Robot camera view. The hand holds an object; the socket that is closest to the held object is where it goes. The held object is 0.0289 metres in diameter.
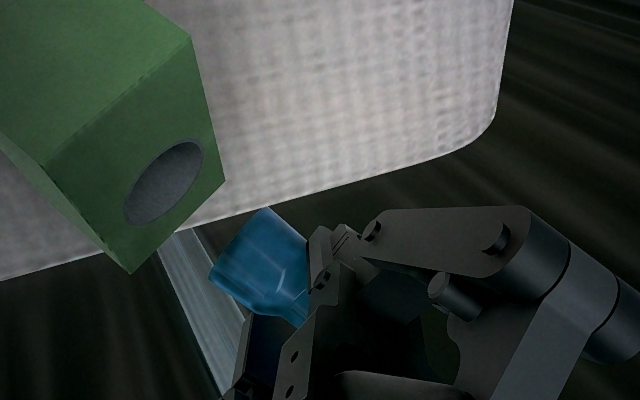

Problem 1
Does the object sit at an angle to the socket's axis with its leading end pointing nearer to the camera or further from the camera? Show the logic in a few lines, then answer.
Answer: Leading end at [238, 242]
20 mm back along its center line: [288, 282]
If it were straight, that would be at [286, 282]
The difference has a component of 2.3 px further from the camera
At about 0.66 px/mm, that's 2.3 / 0.66 = 3.5 mm
Its rear end leans asin(3.5 / 20) = 10° that way, so its leading end points nearer to the camera
Answer: Nearer

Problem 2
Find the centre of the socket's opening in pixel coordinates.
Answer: [165, 183]

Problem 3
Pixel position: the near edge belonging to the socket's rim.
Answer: [146, 167]

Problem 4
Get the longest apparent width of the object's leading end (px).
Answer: 94

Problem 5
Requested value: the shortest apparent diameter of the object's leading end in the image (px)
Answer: 12

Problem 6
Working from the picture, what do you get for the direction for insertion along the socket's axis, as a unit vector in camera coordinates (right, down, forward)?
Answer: [-0.77, -0.59, 0.24]

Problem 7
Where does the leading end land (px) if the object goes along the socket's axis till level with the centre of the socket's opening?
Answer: [165, 183]
